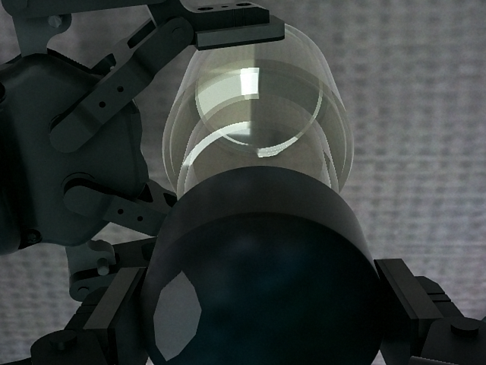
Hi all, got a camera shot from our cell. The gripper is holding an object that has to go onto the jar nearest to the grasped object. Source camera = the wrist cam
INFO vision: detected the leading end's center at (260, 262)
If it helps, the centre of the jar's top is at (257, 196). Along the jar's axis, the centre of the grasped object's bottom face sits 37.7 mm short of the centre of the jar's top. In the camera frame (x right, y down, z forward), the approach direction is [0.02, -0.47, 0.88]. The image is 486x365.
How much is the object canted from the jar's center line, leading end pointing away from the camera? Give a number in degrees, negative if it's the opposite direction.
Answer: 3.7
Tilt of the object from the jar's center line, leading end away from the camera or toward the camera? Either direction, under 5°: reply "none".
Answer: none
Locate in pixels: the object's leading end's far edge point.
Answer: (260, 346)
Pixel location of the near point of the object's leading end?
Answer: (260, 165)
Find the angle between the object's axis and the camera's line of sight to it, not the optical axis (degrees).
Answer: 32.1
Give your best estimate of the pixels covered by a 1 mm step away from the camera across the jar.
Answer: 2.6
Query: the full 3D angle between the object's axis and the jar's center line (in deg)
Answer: 3.8
